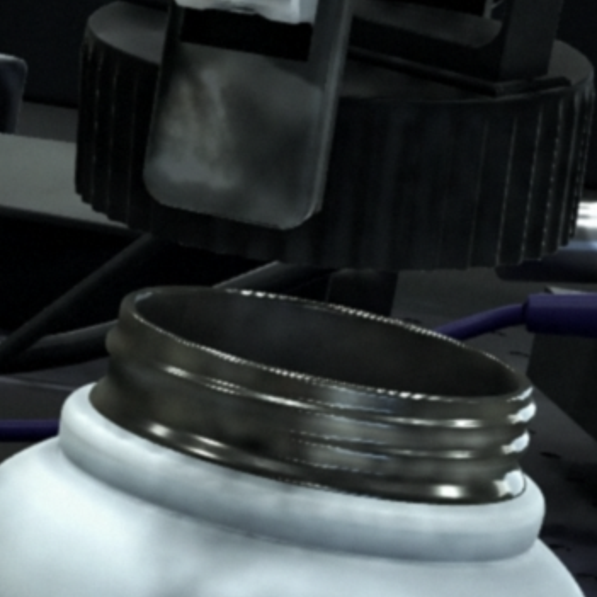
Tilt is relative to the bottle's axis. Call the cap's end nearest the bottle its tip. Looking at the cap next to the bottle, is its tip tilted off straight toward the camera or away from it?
Its tip is tilted off away from the camera.
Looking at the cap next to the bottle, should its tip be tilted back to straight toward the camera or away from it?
Its tip should be tilted back toward the camera.
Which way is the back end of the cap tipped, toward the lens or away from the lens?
Toward the lens
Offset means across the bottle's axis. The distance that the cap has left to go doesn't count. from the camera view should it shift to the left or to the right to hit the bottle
to the right
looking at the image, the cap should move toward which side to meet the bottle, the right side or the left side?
the right side
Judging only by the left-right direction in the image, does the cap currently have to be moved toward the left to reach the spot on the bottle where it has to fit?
No
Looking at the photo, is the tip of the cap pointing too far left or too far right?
It's pointing too far right.
